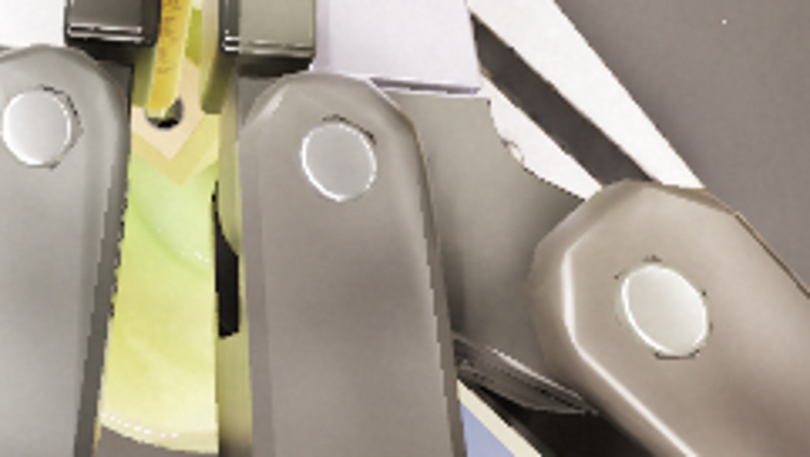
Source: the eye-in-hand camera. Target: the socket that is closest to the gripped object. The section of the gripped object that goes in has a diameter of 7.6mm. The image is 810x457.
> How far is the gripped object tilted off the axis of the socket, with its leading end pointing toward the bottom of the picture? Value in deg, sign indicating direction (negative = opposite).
+1
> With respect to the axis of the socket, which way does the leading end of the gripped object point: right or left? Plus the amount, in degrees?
6° left
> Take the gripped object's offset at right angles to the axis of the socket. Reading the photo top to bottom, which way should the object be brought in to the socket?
Toward the top
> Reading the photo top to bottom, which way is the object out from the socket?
Toward the bottom
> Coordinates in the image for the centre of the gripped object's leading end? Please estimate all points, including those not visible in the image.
(155, 107)
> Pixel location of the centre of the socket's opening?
(163, 109)
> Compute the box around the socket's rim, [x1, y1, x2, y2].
[144, 91, 182, 129]
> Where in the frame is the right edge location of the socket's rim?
(183, 108)
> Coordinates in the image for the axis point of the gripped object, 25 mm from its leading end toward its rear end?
(159, 68)
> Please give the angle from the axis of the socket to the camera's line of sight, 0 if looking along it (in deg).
15
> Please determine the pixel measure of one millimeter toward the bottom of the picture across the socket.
4.5
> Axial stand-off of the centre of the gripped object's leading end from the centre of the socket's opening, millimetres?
Unclear at this size: about 14 to 39 mm. A closer look would help.
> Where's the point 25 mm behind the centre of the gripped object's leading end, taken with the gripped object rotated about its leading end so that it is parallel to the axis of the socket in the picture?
(144, 70)
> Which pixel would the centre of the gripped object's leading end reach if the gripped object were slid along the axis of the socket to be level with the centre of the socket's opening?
(163, 133)
